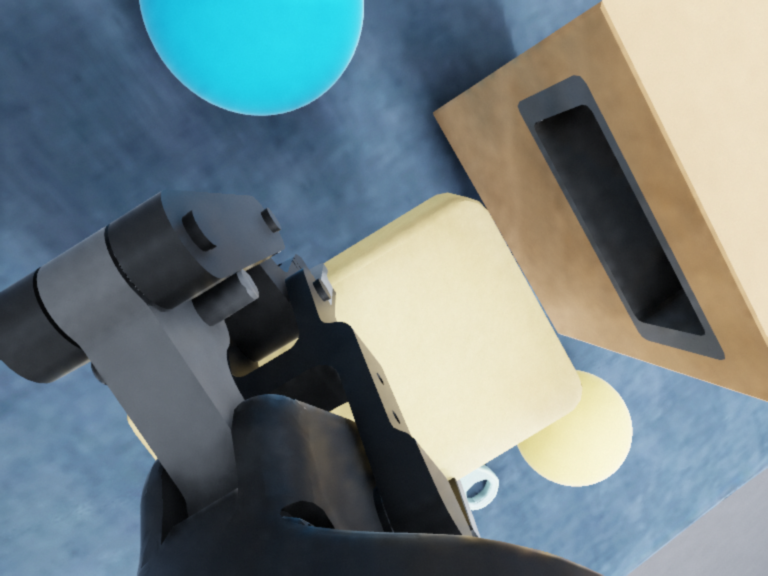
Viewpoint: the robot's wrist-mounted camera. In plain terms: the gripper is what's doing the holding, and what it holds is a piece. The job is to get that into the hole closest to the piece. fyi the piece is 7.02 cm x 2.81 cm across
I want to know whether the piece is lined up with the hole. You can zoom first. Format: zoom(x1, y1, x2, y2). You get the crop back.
zoom(308, 10, 768, 470)
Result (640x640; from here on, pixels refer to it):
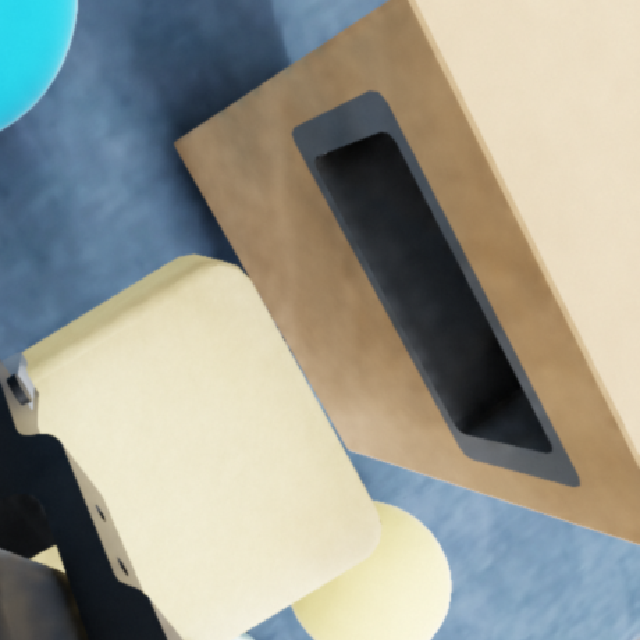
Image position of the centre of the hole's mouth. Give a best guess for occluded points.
[428, 300]
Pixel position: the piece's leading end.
[297, 387]
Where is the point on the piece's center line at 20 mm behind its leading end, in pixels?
[216, 437]
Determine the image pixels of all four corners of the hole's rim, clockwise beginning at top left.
[311, 158], [388, 128], [557, 455], [458, 433]
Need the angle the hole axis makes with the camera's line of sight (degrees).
62
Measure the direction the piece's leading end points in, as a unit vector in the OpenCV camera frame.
[0.85, -0.52, -0.02]
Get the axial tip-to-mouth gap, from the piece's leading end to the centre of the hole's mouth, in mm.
33.8
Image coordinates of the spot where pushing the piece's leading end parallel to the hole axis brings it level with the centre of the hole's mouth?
[422, 301]
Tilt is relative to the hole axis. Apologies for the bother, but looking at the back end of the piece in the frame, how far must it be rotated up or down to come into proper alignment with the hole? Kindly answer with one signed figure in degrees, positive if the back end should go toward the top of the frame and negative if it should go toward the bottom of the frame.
-3°
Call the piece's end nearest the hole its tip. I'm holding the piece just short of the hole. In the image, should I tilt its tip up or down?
Up
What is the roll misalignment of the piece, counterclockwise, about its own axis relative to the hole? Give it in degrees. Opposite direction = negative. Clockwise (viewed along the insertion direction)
-2
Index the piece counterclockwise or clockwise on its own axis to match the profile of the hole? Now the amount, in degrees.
2° counterclockwise
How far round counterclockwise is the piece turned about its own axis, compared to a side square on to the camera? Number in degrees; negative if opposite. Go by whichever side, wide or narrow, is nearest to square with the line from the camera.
-20
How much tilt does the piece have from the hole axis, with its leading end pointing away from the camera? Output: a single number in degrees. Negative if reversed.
-8
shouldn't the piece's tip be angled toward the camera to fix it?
no
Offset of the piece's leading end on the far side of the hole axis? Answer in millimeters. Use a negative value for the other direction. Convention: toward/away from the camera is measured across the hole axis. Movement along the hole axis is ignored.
+2.4
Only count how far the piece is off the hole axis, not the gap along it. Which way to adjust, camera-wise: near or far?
Near.
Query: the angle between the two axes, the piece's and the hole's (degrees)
9
